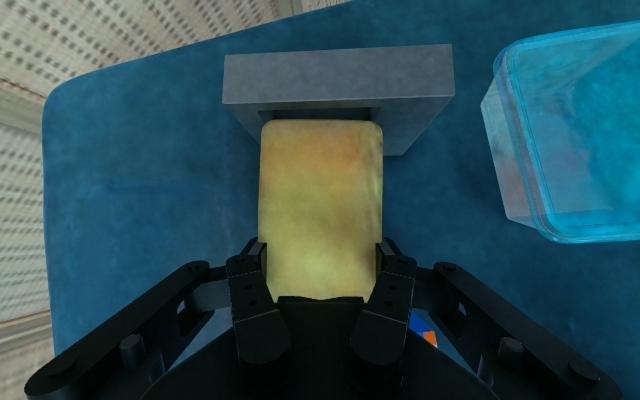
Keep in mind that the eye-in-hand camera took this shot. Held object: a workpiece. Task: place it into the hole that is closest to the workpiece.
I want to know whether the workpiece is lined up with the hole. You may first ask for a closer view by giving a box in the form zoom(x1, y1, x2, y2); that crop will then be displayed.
zoom(160, 10, 520, 370)
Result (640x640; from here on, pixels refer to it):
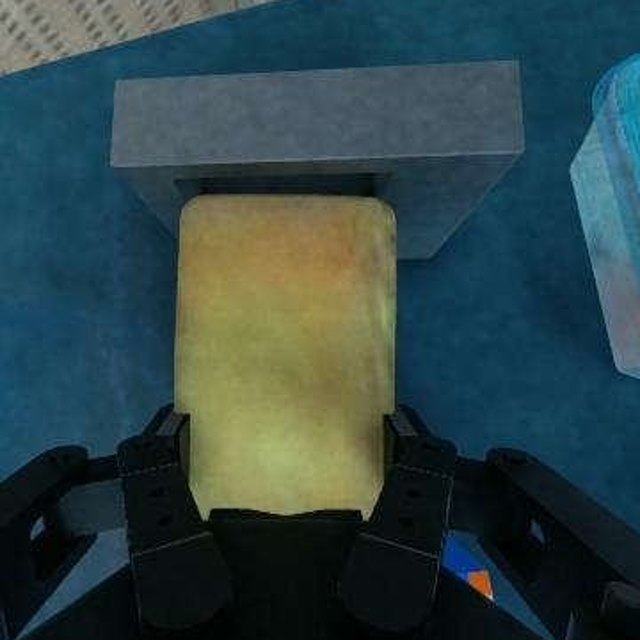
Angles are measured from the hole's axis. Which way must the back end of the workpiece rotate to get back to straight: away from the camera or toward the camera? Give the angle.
Toward the camera, 4°
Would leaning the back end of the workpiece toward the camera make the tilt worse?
No
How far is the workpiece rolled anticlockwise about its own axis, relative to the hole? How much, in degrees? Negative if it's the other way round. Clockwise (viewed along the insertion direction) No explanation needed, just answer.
-4
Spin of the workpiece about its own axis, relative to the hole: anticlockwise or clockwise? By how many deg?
Clockwise, 4 degrees
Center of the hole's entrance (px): x=283, y=200
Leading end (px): x=286, y=211
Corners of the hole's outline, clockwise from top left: x=169, y=179, x=393, y=171, x=376, y=217, x=198, y=221
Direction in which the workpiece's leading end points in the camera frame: [0.01, -1.00, 0.07]
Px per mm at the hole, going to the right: 2.8
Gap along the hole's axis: 4.4 mm
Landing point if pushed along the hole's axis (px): x=286, y=199
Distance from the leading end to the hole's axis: 1.1 mm
